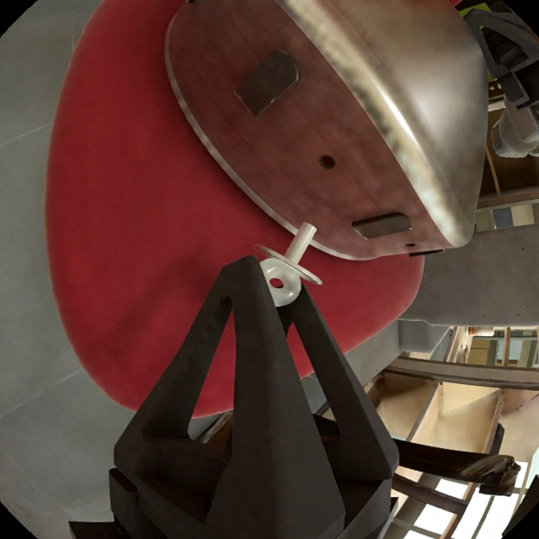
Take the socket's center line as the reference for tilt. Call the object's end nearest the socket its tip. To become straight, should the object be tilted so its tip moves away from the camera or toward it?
It should be tilted so its tip moves away from the camera.
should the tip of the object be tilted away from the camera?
yes
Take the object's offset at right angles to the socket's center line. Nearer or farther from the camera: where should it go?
nearer
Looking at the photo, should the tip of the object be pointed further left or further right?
It should be pointed further left.
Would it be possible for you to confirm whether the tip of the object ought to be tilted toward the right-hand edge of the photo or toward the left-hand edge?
It ought to be tilted toward the left-hand edge.
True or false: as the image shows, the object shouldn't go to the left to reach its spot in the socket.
False
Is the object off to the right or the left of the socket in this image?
The right
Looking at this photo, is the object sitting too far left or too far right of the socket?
It's sitting too far right.
